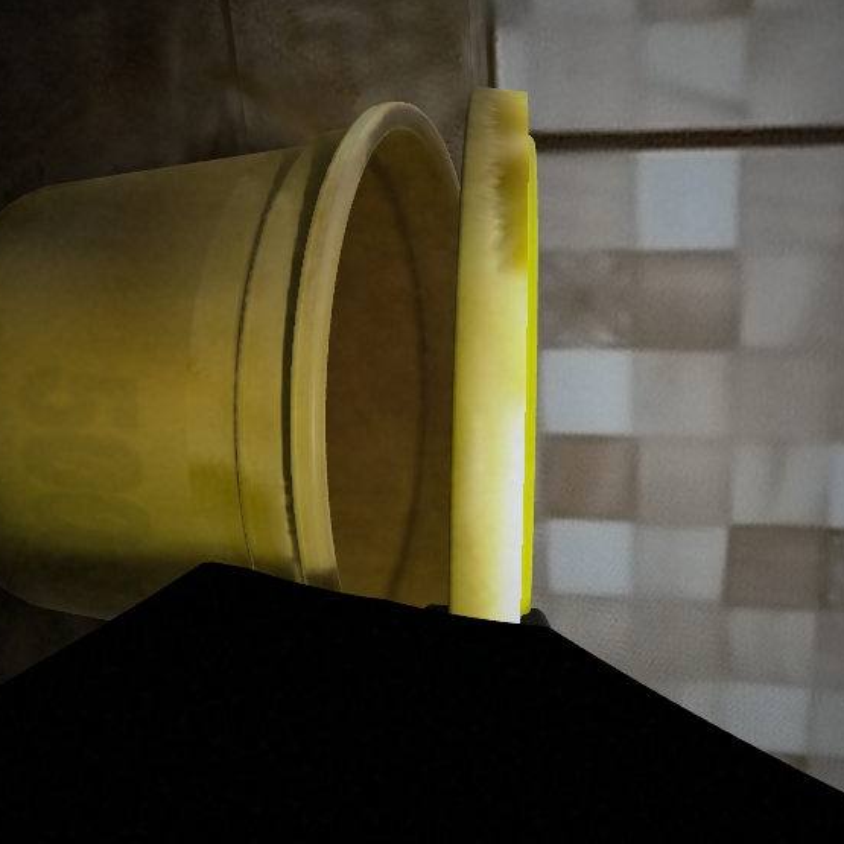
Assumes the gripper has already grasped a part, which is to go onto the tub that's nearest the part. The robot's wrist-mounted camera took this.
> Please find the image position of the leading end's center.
(467, 436)
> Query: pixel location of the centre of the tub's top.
(424, 403)
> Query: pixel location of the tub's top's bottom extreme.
(417, 695)
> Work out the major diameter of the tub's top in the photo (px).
600
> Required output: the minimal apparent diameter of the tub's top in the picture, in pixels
165
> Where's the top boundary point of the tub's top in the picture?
(430, 114)
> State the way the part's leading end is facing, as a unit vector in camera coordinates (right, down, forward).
[-1.00, -0.02, 0.02]
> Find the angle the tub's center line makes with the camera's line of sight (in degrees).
74.8
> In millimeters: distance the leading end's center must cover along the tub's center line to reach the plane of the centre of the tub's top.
13.0 mm
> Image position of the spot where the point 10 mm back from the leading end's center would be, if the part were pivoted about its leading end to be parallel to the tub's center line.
(523, 438)
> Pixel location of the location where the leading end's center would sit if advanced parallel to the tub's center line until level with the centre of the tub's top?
(396, 434)
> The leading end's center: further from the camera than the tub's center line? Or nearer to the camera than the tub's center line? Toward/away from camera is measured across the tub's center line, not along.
nearer
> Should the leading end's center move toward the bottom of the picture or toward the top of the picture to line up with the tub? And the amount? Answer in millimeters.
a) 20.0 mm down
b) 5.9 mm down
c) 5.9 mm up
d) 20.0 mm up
c
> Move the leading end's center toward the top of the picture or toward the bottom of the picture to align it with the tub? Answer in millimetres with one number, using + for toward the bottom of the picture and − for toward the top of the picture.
-5.9
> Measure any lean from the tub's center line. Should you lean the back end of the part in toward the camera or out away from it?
toward
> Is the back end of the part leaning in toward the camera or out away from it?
away
